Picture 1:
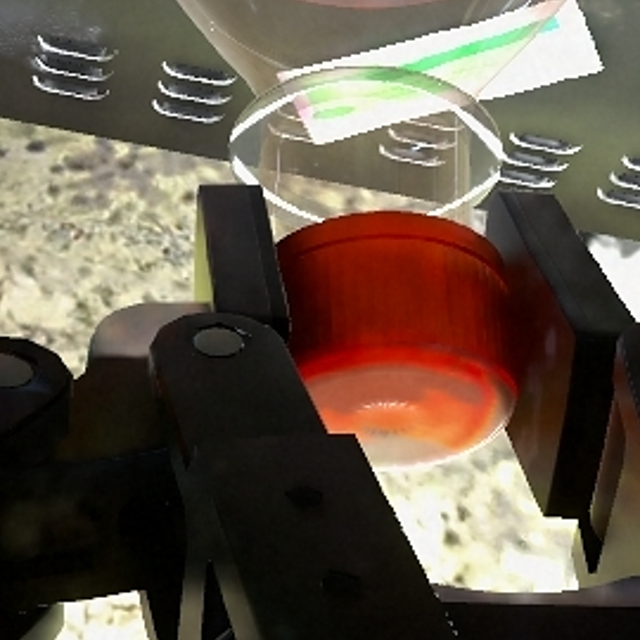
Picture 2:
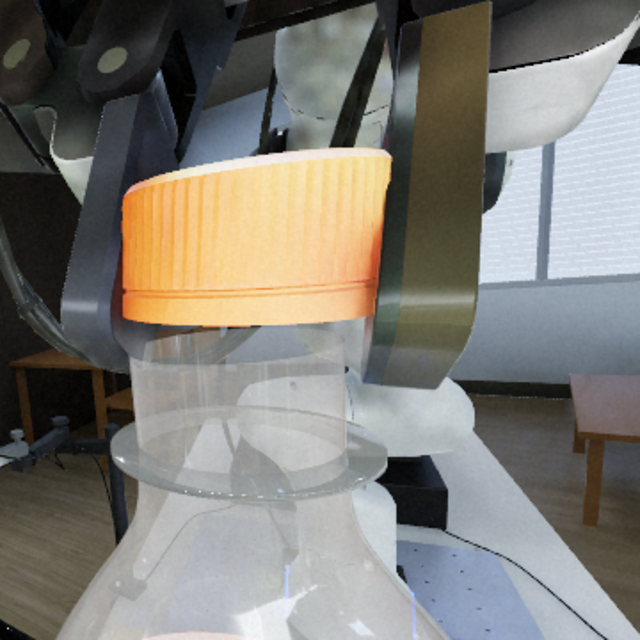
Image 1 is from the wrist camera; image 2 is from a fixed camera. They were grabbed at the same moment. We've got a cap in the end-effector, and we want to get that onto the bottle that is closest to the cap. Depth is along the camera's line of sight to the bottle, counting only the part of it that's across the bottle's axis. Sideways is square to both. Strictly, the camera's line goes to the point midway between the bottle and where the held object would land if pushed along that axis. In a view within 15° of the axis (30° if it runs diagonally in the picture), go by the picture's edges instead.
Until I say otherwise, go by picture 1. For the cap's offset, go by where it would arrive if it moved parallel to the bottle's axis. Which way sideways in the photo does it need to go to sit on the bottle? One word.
left
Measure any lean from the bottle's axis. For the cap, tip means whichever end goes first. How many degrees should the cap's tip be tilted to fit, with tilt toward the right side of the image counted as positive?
4°
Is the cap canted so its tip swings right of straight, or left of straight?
Left
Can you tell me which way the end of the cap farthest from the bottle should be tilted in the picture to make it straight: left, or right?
Left
